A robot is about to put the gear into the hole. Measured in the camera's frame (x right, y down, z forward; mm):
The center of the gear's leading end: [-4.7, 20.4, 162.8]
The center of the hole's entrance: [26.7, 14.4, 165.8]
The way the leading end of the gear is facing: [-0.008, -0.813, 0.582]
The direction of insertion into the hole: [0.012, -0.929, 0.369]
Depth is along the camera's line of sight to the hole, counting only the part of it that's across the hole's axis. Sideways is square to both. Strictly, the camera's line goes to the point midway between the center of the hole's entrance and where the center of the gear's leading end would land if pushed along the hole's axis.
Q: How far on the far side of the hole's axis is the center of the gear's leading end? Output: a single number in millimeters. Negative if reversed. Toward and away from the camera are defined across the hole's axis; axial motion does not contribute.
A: -2.6
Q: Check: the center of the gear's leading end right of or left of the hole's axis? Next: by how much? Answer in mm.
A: 31.2 mm left
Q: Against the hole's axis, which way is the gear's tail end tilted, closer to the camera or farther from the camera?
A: Closer
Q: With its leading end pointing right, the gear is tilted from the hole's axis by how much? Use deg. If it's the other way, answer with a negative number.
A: -2.0
